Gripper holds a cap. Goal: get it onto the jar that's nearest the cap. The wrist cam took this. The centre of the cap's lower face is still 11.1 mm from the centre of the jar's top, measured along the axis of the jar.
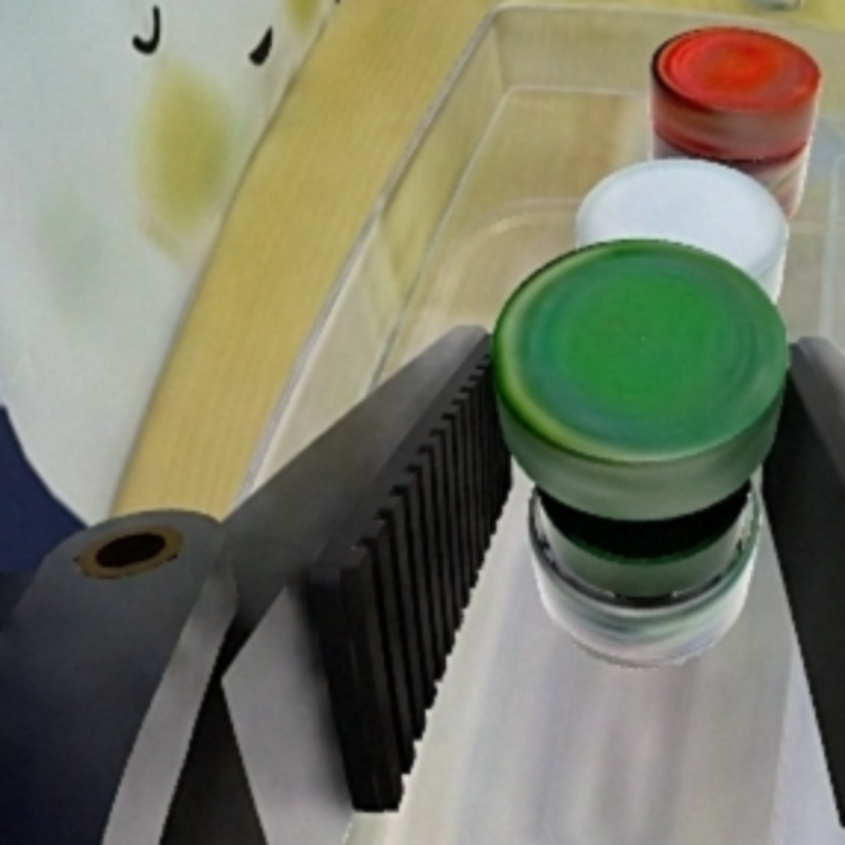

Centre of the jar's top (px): (643, 469)
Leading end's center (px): (639, 400)
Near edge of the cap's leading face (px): (639, 522)
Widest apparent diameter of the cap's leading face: 279 px
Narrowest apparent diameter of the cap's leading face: 221 px
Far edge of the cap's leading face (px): (639, 299)
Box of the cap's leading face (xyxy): [499, 299, 778, 522]
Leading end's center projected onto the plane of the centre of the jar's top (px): (639, 452)
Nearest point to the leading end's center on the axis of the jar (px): (643, 418)
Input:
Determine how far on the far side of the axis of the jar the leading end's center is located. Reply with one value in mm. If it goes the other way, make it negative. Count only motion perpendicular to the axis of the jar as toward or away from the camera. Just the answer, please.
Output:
2.7
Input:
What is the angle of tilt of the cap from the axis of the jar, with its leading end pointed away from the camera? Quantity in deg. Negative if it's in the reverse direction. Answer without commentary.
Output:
0
